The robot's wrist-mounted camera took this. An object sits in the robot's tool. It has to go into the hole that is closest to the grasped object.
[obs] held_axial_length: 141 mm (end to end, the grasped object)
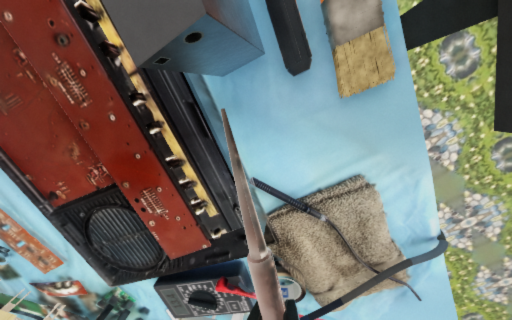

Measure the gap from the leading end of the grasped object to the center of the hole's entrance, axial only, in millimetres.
28.2
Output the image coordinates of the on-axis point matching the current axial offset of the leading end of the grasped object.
(223, 108)
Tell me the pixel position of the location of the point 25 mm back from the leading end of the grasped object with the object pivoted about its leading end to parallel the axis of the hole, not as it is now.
(243, 158)
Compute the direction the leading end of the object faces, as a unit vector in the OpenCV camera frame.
[-0.23, -0.97, -0.08]
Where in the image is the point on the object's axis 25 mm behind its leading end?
(236, 162)
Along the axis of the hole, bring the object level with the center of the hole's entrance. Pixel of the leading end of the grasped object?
(193, 40)
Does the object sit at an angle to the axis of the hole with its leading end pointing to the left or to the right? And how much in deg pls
9° right
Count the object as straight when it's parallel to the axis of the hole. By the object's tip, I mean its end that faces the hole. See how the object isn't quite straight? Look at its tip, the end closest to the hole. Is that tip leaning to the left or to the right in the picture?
Right
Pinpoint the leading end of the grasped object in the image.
(222, 109)
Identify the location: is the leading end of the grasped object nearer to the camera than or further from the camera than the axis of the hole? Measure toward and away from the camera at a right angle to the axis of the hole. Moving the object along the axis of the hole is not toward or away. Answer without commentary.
further
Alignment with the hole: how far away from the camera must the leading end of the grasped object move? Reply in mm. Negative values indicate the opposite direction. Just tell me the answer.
-1.8
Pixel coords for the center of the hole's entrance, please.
(193, 37)
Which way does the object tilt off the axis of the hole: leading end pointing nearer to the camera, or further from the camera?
further
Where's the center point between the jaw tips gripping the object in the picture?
(278, 309)
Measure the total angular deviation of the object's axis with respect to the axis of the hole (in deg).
14
